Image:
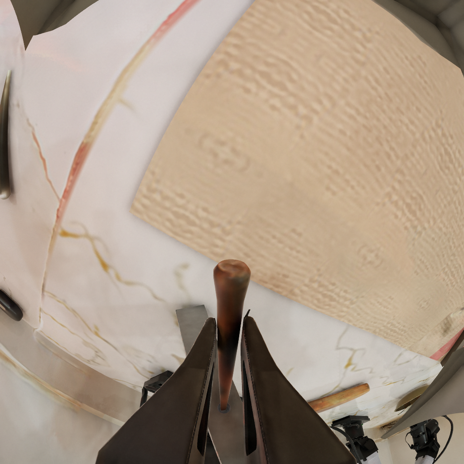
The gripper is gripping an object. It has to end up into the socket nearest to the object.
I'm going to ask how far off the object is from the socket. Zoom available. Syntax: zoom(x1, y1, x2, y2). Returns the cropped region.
zoom(160, 364, 260, 464)
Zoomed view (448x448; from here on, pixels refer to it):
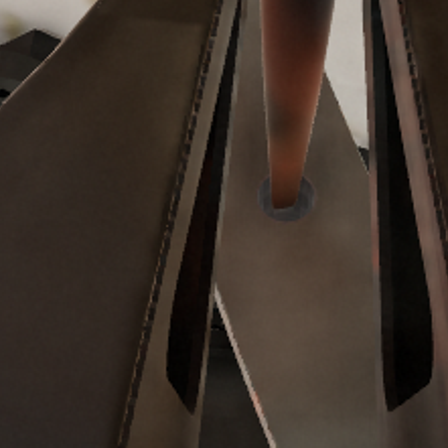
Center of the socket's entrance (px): (286, 196)
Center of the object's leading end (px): (284, 206)
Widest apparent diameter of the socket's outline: 57 px
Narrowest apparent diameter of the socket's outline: 49 px
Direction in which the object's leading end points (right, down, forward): [-0.06, 0.95, 0.30]
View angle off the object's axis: 27 degrees
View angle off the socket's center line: 16 degrees
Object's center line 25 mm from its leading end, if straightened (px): (286, 158)
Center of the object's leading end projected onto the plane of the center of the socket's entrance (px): (284, 209)

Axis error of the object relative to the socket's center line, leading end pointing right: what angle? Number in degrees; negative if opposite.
0

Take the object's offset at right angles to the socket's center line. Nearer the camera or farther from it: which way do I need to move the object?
Farther from it.

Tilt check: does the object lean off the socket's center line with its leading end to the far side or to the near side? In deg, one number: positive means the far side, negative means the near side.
-12

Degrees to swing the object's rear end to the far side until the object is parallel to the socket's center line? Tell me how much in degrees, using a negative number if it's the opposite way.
-12
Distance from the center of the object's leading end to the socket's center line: 0.002 m
